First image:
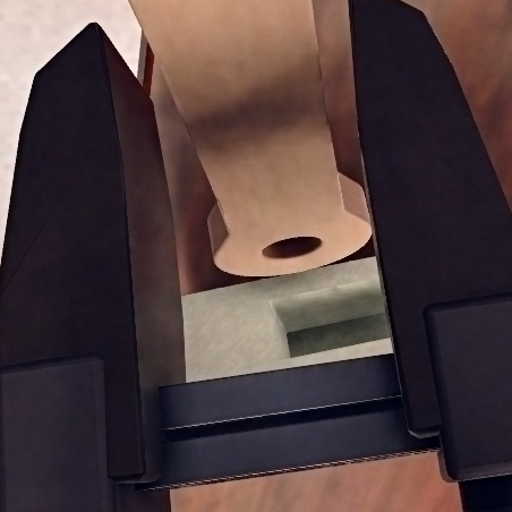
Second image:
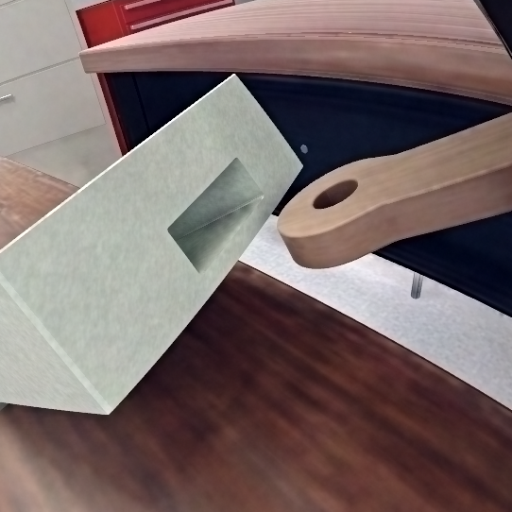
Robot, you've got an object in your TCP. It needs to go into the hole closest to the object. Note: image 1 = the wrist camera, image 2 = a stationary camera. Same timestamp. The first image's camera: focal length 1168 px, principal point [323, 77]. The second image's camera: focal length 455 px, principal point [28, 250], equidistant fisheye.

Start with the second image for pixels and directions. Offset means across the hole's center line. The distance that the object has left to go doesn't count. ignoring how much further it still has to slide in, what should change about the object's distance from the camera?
make it closer
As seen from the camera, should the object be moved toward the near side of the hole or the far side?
near
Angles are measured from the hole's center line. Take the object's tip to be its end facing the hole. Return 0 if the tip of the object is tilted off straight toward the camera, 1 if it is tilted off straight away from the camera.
0
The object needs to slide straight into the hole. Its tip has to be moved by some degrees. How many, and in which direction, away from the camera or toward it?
2 degrees, away from the camera.
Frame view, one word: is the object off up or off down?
down
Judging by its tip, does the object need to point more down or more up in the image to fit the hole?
down
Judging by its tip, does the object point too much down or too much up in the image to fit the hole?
up
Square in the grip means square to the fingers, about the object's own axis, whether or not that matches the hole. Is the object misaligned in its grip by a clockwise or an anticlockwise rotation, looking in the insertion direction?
Anticlockwise
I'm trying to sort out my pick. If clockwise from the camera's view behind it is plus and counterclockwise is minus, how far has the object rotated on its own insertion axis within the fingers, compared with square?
-4°
